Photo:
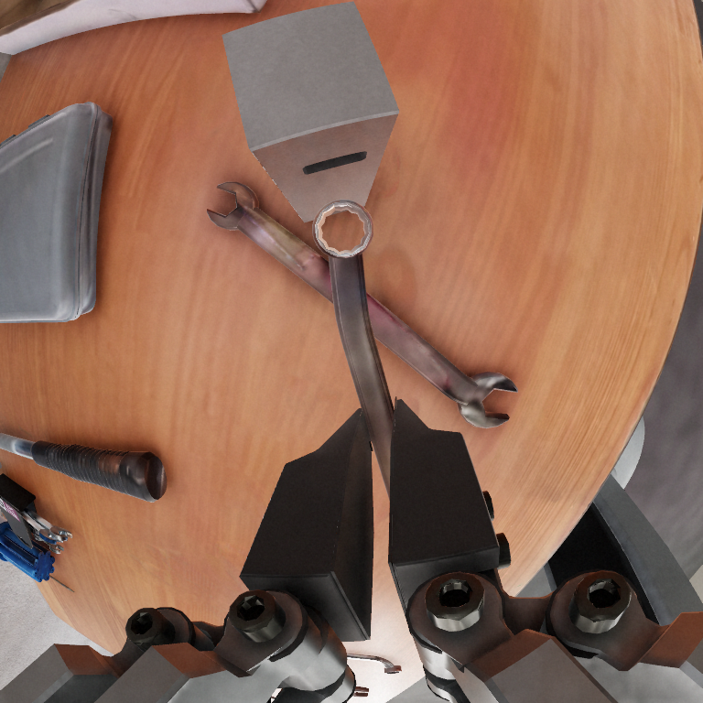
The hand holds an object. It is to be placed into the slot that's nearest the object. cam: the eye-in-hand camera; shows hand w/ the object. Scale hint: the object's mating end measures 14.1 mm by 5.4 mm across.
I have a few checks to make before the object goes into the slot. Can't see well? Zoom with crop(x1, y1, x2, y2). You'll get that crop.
crop(220, 140, 560, 480)
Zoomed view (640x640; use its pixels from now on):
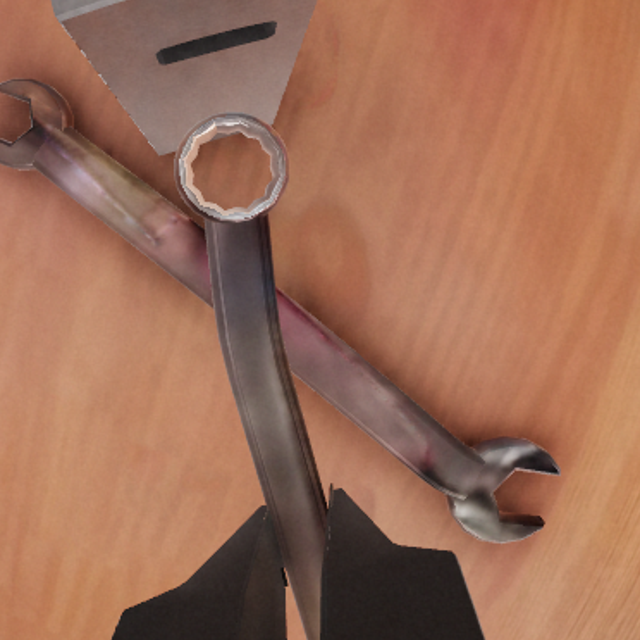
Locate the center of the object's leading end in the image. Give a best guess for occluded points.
[216, 115]
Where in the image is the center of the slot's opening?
[216, 42]
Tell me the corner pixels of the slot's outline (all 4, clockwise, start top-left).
[154, 50], [278, 19], [273, 37], [160, 66]
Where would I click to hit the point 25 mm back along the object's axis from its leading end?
[270, 306]
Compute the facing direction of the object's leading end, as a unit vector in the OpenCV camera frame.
[-0.27, -0.94, -0.23]
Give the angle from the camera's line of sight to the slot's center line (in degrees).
72
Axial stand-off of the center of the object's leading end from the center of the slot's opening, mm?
11 mm
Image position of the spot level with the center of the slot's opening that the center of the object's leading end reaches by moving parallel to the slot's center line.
[193, 38]
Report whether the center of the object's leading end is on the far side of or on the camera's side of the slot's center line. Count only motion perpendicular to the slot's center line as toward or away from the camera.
camera's side
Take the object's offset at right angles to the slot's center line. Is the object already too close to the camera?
Yes
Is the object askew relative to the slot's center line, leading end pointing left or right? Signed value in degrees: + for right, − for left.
0
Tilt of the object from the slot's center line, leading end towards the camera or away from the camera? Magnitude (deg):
0°
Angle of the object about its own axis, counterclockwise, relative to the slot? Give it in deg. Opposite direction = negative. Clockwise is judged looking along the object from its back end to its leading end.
0
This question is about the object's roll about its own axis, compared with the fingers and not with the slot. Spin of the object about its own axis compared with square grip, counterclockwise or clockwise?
clockwise
